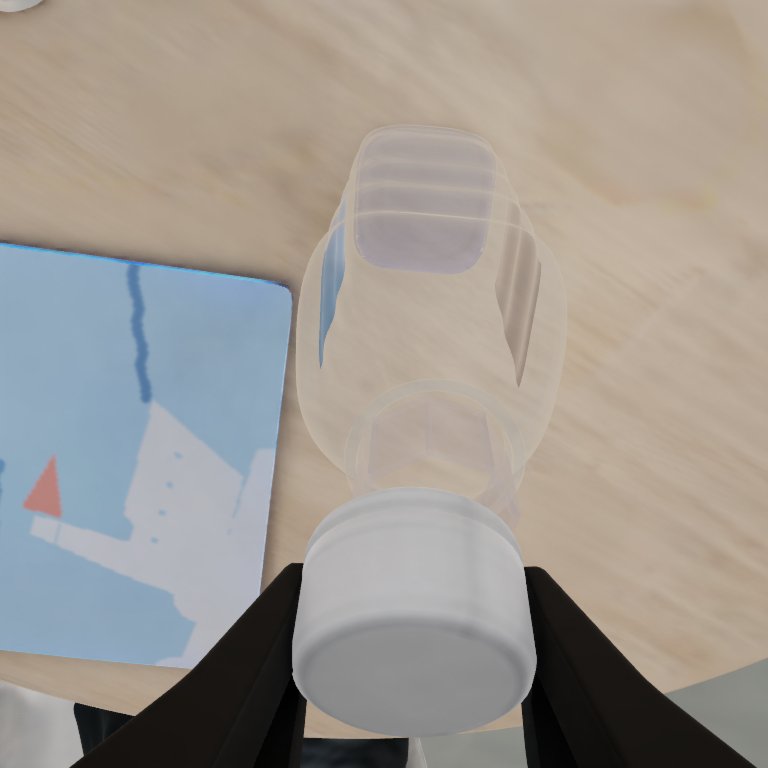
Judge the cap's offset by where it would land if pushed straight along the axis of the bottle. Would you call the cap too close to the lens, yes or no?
No
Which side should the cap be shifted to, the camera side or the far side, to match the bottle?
The camera side, 1.5 mm.
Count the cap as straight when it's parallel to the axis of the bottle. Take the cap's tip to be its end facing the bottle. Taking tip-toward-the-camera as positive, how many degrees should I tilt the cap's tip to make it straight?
-10.8 degrees
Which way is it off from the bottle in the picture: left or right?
Left
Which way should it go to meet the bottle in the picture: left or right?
Right
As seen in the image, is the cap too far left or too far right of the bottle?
Too far left
